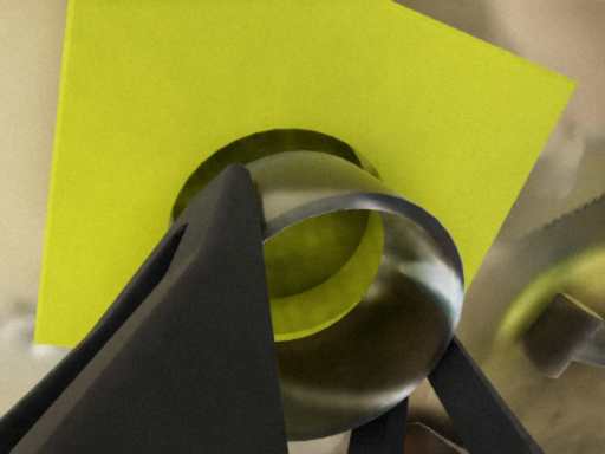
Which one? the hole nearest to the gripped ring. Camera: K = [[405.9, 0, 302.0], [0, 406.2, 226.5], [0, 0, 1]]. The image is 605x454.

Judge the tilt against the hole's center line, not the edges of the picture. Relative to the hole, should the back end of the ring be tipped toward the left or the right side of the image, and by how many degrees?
Toward the left side, 6 degrees

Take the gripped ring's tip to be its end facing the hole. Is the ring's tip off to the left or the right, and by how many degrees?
The left, 6°

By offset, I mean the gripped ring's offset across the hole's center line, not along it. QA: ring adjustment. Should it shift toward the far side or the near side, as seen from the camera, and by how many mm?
Near side, 3.1 mm
